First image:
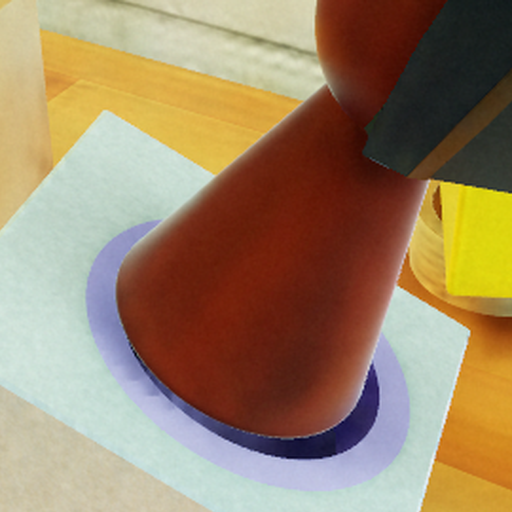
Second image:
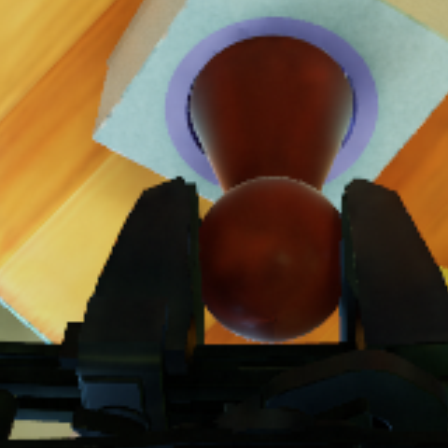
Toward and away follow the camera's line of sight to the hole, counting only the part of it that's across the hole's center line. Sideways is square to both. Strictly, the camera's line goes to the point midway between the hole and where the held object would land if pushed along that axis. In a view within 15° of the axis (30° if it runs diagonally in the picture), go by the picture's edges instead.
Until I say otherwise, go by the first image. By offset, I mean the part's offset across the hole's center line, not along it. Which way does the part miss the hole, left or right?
left

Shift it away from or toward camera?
Away

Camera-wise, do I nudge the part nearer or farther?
farther
